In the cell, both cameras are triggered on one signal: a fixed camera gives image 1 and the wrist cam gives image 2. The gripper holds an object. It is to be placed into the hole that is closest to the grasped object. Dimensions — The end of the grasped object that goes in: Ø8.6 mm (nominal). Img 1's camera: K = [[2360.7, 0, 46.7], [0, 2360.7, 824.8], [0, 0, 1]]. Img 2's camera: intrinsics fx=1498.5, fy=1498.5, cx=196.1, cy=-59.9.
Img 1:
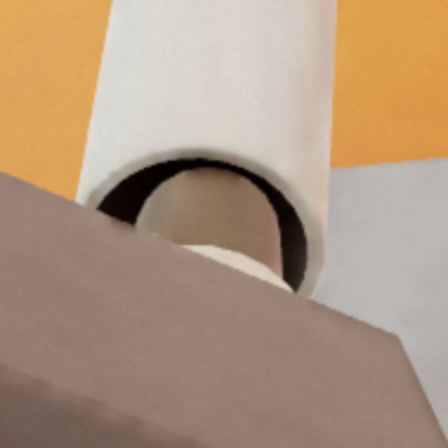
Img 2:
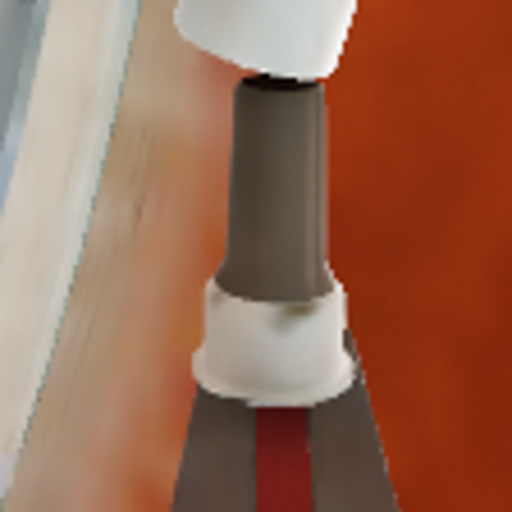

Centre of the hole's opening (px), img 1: (196, 255)
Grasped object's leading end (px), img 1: (207, 235)
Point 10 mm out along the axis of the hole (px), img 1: (183, 363)
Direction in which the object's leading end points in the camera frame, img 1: [0.10, -0.55, 0.83]
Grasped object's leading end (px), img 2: (279, 81)
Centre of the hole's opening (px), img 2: (252, 43)
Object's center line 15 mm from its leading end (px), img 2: (275, 242)
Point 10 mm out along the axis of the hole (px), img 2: (221, 144)
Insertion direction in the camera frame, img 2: [0.28, -0.93, -0.22]
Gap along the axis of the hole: 2.6 mm
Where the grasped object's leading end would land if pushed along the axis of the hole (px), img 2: (288, 55)
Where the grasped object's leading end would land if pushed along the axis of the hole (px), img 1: (210, 209)
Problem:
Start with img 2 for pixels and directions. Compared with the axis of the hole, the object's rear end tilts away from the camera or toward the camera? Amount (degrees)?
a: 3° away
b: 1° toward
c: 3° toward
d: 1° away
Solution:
c
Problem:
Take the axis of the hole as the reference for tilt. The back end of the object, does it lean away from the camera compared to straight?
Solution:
No
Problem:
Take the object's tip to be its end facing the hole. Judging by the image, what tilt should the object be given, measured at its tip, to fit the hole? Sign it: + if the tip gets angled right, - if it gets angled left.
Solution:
16°
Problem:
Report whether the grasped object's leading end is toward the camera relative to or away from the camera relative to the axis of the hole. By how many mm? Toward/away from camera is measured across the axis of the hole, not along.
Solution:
0.1 mm toward
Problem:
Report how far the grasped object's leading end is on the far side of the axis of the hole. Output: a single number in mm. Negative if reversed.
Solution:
-0.1
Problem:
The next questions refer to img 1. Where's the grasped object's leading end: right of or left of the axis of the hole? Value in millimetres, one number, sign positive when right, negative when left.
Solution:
0.5
